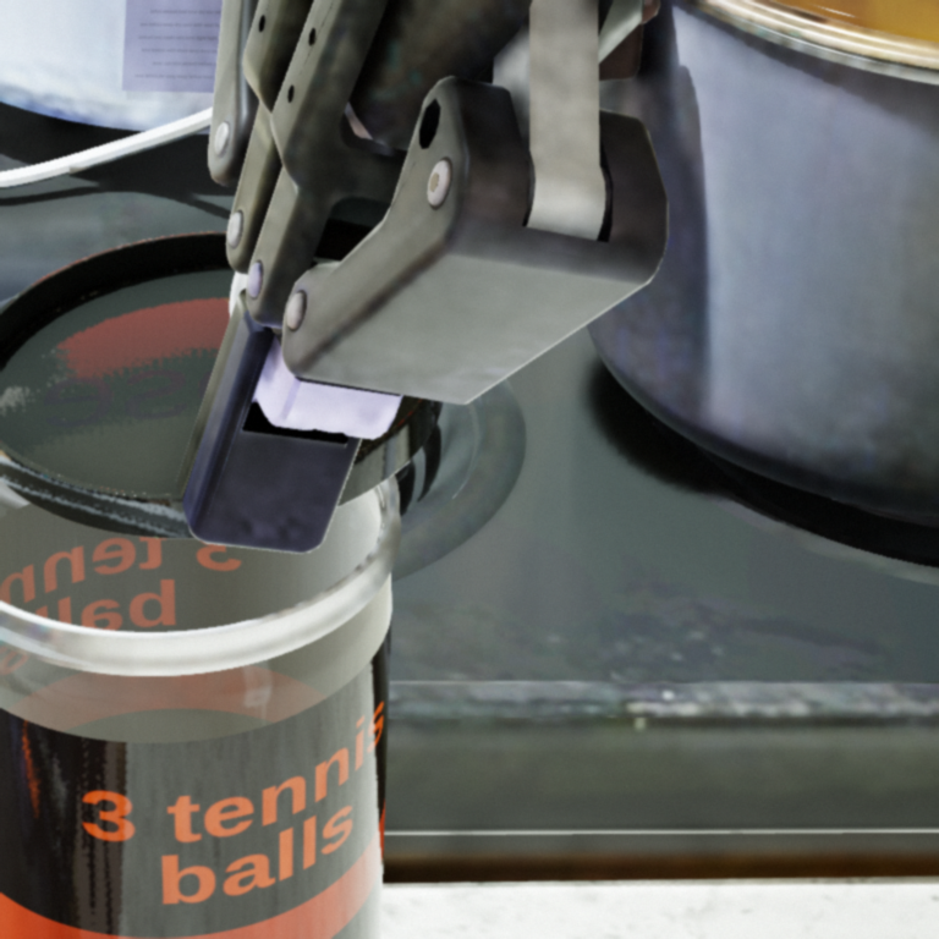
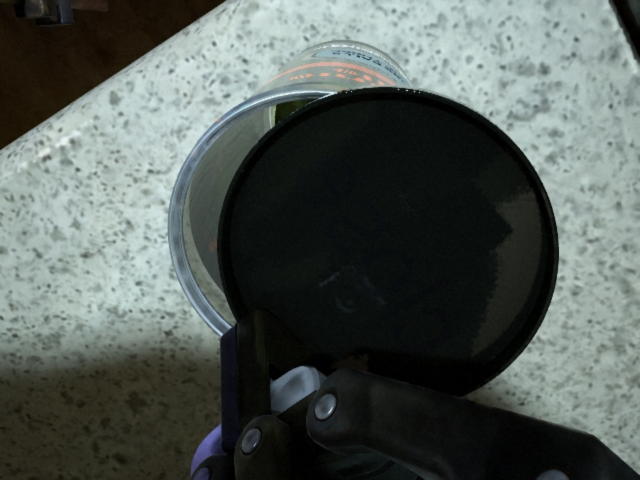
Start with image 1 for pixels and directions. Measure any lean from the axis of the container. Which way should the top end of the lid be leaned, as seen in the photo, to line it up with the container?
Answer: Right
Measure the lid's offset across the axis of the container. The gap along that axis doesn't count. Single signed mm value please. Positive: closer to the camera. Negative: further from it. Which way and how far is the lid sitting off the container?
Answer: -14.9
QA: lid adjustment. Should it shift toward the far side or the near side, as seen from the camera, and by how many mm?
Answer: Near side, 14.9 mm
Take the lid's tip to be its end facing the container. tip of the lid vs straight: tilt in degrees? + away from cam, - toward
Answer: +3°
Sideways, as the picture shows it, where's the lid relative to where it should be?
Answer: Too far right
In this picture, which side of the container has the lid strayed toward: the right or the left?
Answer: It has strayed toward the right.
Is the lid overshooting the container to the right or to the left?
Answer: right
